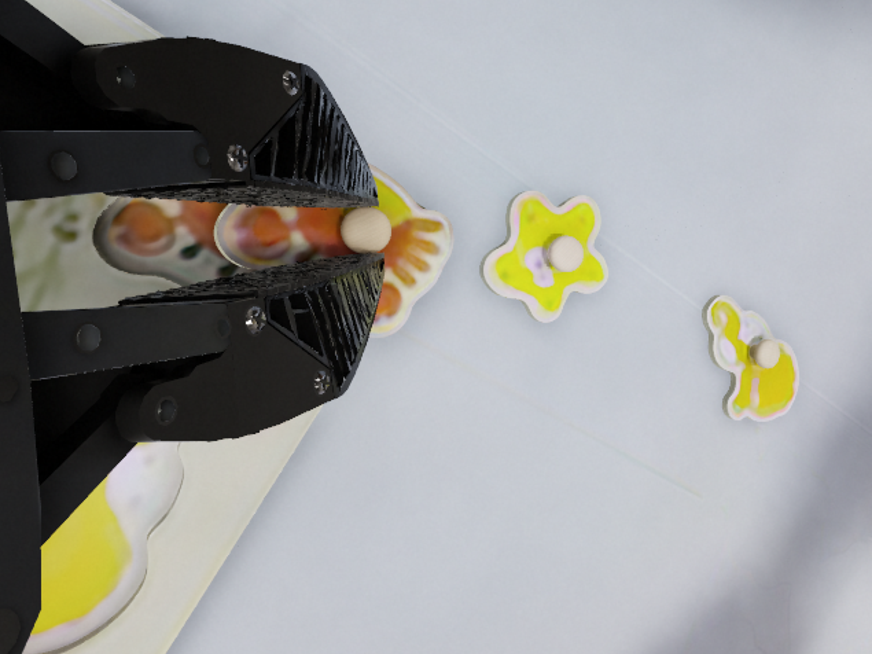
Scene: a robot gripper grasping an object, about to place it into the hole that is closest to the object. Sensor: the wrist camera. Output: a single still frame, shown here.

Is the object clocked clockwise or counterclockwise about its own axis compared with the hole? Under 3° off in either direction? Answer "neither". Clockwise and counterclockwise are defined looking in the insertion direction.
neither
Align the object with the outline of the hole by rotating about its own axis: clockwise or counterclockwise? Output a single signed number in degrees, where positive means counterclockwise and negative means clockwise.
0.4
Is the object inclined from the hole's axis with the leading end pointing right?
no
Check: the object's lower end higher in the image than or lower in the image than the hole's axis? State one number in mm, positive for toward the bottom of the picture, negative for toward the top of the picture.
-0.4
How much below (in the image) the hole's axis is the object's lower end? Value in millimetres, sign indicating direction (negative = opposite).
-0.4
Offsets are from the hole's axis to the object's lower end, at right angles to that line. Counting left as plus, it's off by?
-24.1 mm
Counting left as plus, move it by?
24.1 mm
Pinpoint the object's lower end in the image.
(343, 235)
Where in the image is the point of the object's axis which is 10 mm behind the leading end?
(356, 235)
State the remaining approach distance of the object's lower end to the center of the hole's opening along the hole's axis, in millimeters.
Hard to tell from nearly end-on: about 0 to 24 mm. A side view would help.
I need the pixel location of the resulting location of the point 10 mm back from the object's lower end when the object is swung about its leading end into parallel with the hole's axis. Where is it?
(351, 235)
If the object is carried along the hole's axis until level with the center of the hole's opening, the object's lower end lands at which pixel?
(334, 235)
